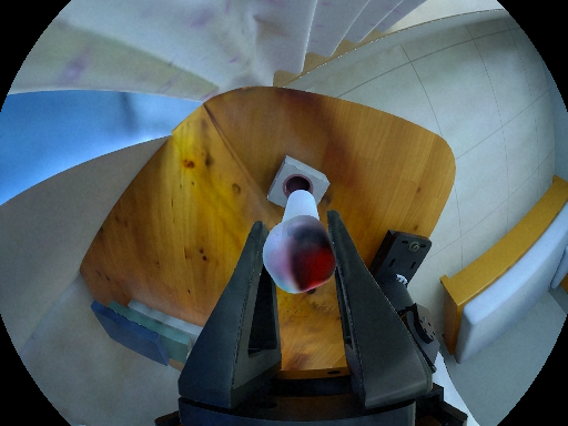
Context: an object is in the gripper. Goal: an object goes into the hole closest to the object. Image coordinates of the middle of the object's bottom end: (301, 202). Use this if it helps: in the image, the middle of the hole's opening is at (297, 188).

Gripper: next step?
Tilt the object's rear end 9.7° away from the camera, pivoting on its leading end. Move the object 2.2 mm left and 5.1 mm towards the camera. Then push it straight in.
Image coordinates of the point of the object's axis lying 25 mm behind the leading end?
(301, 210)
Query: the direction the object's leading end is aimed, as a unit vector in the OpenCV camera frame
[0.08, -0.29, 0.96]
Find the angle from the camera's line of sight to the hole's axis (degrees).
19.5
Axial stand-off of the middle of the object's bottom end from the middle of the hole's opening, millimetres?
Hard to tell at this size: about 10 to 32 mm. A closer look would help.
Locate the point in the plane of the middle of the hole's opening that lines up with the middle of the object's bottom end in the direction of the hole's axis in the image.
(300, 192)
